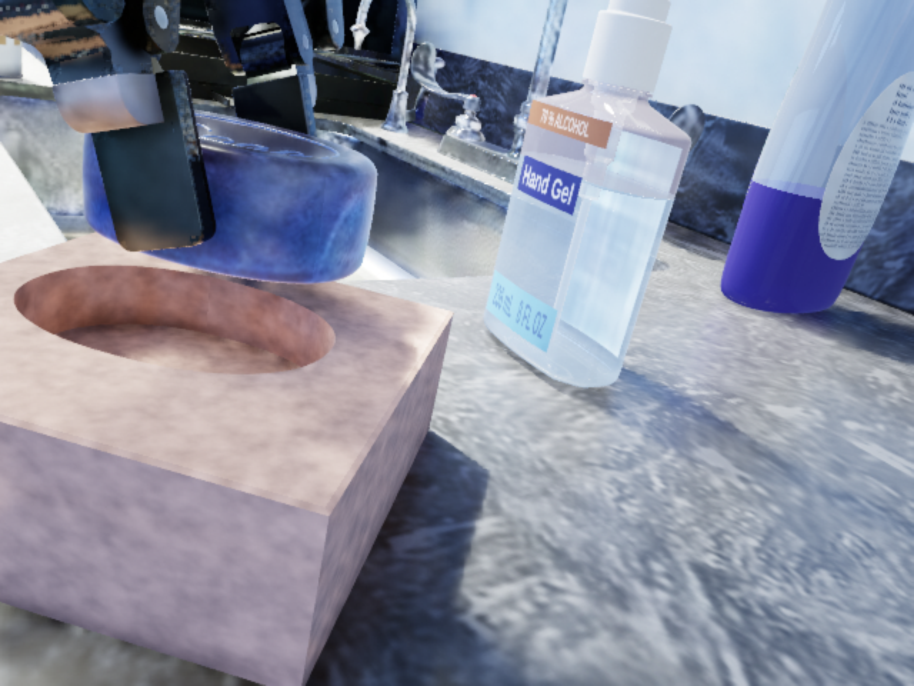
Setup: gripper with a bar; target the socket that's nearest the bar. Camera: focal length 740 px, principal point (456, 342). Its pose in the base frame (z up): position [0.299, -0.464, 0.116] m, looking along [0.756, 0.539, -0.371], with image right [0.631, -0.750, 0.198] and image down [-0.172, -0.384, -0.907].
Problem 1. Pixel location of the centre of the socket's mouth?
(181, 313)
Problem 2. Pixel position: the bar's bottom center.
(227, 242)
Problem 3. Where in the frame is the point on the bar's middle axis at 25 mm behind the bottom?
(236, 149)
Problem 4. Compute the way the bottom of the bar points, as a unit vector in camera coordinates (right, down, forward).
[-0.20, 0.91, 0.37]
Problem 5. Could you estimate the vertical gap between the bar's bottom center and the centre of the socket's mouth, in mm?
13.3 mm
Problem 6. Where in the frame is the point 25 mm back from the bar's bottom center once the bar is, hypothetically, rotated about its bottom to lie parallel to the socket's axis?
(235, 148)
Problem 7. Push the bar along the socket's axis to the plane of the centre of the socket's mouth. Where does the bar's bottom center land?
(223, 288)
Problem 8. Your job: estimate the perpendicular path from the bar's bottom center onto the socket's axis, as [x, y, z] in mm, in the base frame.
[-19.2, -11.0, 0.0]
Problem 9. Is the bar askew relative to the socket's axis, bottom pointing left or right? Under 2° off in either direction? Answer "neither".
neither
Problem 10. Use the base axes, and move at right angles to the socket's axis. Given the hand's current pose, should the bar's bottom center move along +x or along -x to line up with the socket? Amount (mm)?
-x, 19.2 mm
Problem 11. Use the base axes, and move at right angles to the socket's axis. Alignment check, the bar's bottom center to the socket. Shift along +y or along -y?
-y
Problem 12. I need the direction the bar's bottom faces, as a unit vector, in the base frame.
[-0.01, 0.00, -1.00]
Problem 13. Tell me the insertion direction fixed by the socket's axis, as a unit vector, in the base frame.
[0.00, 0.00, -1.00]
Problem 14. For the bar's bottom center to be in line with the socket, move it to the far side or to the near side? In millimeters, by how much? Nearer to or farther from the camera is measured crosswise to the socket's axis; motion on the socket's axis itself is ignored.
near side, 19.9 mm
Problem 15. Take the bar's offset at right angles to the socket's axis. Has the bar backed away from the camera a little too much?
Yes
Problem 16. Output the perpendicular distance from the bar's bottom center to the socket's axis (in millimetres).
22.2 mm
